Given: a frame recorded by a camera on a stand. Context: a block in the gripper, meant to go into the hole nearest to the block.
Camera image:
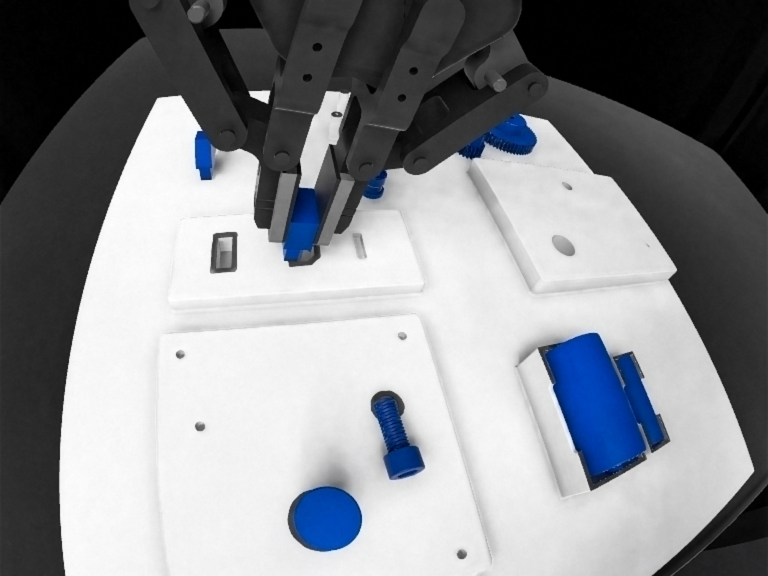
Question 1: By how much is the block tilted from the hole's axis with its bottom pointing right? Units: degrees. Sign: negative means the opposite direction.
-9
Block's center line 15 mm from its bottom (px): [297, 223]
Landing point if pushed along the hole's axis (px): [291, 254]
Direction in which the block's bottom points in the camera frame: [-0.35, 0.56, 0.75]
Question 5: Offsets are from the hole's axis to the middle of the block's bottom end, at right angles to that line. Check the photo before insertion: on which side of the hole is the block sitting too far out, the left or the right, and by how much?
The left, 5 mm
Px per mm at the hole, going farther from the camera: 1.6
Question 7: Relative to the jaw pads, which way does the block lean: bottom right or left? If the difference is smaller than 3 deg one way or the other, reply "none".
none
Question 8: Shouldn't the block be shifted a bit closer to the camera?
No
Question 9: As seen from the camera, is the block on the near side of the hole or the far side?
near
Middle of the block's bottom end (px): [291, 246]
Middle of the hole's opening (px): [302, 246]
